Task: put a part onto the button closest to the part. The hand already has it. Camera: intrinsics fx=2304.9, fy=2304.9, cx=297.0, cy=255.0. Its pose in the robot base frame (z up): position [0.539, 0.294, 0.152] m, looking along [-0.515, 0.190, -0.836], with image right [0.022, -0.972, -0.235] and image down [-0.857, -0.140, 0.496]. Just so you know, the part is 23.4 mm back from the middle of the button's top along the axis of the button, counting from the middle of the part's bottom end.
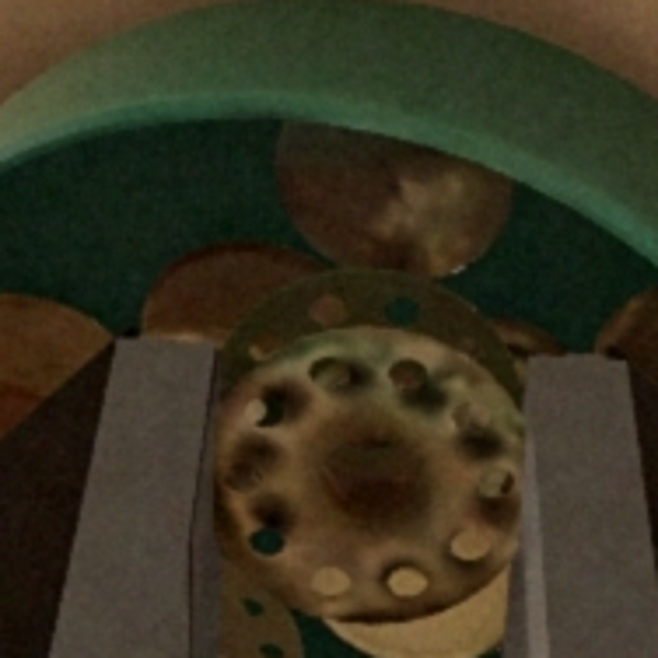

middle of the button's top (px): (388, 184)
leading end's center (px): (365, 409)
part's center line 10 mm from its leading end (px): (362, 478)
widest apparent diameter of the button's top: 243 px
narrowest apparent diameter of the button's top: 207 px
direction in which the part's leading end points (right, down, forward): [0.04, -0.37, 0.93]
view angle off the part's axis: 25°
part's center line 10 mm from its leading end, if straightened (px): (331, 498)
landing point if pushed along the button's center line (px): (431, 234)

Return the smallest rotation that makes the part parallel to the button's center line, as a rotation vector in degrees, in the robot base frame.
[-11, -9, 0]

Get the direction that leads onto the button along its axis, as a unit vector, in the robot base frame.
[0.00, 0.00, -1.00]

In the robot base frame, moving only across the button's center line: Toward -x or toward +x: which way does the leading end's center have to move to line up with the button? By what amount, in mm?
+x, 3.7 mm

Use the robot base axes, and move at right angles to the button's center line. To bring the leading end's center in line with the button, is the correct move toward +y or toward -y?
+y

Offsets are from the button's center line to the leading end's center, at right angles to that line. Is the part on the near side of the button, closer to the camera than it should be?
No

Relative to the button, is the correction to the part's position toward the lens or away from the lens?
Toward the lens

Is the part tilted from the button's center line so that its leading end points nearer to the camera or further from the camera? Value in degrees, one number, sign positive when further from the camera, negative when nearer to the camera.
+12

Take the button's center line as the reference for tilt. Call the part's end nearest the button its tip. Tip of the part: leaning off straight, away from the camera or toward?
Away

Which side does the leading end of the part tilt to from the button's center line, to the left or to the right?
left

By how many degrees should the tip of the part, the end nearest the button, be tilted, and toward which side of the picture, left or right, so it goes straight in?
8° to the right
